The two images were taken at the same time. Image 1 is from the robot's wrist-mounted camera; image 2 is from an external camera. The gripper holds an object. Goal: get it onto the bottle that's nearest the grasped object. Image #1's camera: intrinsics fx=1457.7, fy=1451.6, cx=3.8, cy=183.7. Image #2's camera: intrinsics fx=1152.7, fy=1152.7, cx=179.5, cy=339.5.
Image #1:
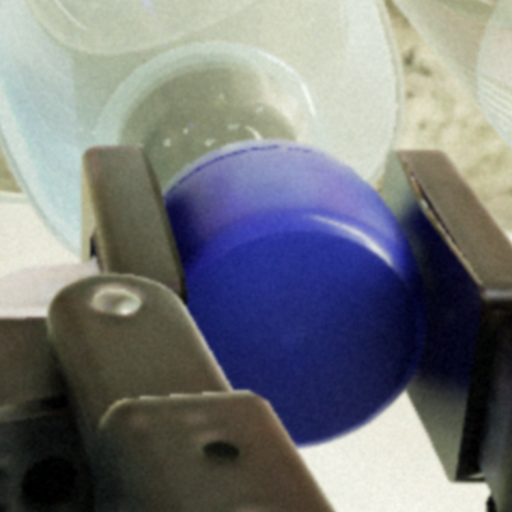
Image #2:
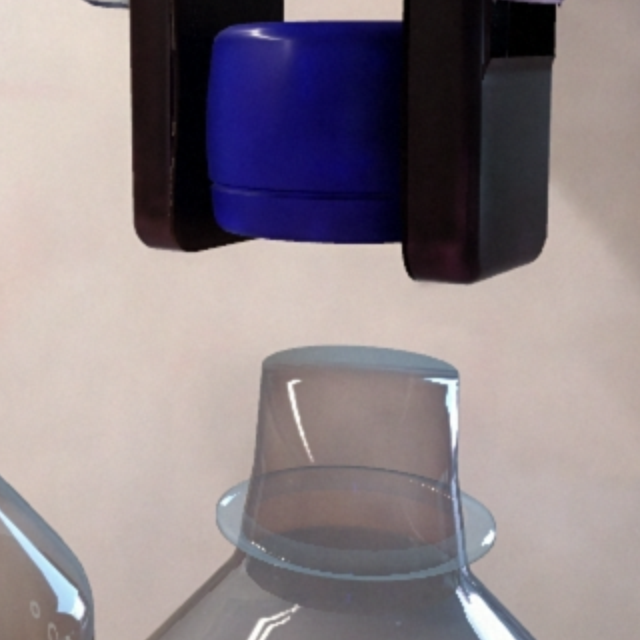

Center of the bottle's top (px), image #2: [359, 367]
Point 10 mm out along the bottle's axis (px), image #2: [363, 283]
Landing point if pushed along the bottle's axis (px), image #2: [336, 370]
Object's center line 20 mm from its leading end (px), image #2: [347, 42]

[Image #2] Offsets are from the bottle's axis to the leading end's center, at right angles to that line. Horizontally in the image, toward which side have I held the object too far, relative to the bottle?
The left.
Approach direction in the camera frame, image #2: [-0.01, 0.97, 0.23]
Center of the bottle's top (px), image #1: [228, 211]
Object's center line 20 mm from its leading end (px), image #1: [289, 333]
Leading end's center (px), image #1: [259, 247]
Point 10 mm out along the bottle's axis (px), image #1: [239, 245]
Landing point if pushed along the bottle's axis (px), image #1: [240, 189]
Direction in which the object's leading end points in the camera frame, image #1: [0.01, -0.41, 0.91]
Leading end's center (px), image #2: [341, 226]

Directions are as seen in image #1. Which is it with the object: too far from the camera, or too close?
Too close to the camera, 2 mm.

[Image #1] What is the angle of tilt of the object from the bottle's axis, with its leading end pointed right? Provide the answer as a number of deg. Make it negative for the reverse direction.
-1

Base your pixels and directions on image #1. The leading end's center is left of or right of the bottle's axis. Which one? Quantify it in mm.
Right, 2 mm
